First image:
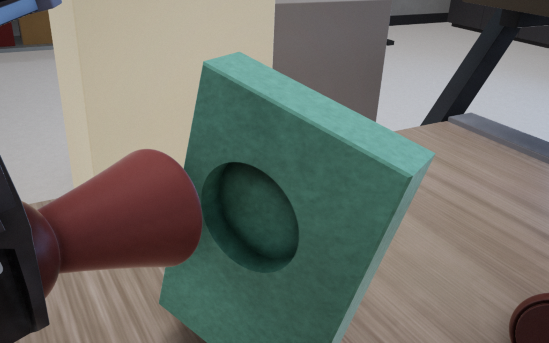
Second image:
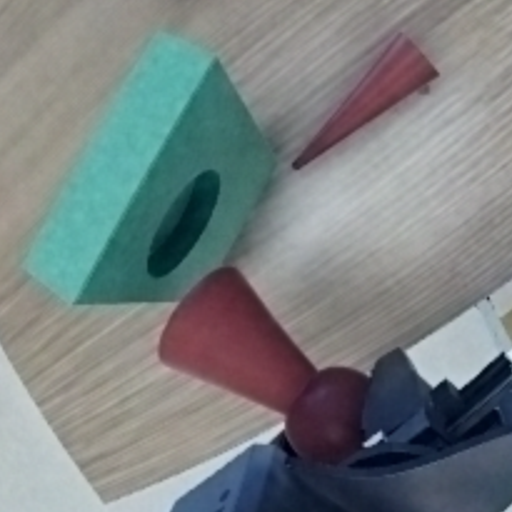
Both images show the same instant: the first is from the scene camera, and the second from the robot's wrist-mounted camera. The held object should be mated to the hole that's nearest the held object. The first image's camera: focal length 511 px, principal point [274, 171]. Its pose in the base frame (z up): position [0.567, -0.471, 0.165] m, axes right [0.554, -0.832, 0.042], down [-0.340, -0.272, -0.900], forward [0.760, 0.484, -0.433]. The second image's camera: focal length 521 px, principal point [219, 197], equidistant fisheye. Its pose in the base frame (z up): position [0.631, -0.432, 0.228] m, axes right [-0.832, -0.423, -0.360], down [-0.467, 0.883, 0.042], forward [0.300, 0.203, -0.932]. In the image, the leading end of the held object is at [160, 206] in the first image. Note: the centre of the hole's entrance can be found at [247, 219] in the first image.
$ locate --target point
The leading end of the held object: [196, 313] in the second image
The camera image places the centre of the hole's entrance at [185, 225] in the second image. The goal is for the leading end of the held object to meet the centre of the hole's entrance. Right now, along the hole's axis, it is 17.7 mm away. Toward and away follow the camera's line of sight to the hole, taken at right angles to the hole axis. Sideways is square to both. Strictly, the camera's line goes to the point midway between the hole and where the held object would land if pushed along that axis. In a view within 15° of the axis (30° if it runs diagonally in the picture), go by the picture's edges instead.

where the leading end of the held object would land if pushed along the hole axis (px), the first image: [196, 186]
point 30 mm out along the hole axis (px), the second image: [265, 272]

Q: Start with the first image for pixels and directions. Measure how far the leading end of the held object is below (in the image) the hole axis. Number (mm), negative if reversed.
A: -18.3

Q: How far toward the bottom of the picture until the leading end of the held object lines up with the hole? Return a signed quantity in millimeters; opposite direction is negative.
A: 18.3
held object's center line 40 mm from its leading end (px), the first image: [47, 247]
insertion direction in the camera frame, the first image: [0.55, -0.34, 0.76]

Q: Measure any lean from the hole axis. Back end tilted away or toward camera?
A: toward

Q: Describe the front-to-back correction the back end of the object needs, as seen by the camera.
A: Leaning away from the camera
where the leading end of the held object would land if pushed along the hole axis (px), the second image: [152, 284]
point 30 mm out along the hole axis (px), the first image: [185, 261]

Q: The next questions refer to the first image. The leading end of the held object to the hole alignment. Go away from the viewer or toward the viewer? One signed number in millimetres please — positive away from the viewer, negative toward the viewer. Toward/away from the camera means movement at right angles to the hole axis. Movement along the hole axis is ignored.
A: -13.0

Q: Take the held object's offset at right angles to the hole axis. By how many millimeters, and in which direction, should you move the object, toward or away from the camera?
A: 13.0 mm toward the camera

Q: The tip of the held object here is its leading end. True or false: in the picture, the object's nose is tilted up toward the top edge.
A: False
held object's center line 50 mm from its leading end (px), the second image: [326, 407]
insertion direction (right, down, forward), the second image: [-0.83, -0.47, 0.30]

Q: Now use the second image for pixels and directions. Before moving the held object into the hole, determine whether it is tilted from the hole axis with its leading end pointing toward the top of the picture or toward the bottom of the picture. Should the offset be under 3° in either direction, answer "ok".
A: up

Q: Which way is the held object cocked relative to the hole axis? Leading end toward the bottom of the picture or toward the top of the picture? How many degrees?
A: up, 4°
